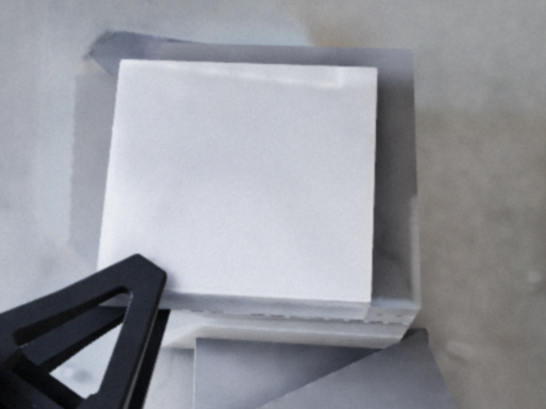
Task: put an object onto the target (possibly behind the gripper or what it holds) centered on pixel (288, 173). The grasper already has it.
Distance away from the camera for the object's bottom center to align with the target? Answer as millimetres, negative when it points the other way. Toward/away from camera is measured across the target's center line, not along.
15
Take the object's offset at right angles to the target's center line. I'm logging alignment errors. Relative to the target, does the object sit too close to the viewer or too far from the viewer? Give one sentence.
It sits too close to the viewer.
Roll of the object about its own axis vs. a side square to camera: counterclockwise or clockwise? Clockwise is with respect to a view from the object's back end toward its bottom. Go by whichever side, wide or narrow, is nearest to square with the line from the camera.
Counterclockwise
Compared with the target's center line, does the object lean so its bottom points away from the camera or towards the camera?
Towards
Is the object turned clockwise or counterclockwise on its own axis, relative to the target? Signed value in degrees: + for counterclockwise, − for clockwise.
-1
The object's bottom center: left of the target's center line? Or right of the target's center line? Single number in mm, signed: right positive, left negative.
-17
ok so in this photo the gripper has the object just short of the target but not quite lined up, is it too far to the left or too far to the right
too far to the left
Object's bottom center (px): (238, 192)
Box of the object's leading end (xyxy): [96, 72, 372, 319]
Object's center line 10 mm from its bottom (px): (239, 180)
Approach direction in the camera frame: [-0.05, 0.25, 0.97]
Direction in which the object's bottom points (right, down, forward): [-0.06, 0.44, 0.90]
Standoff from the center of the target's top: 13 mm
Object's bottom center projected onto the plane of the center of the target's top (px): (237, 201)
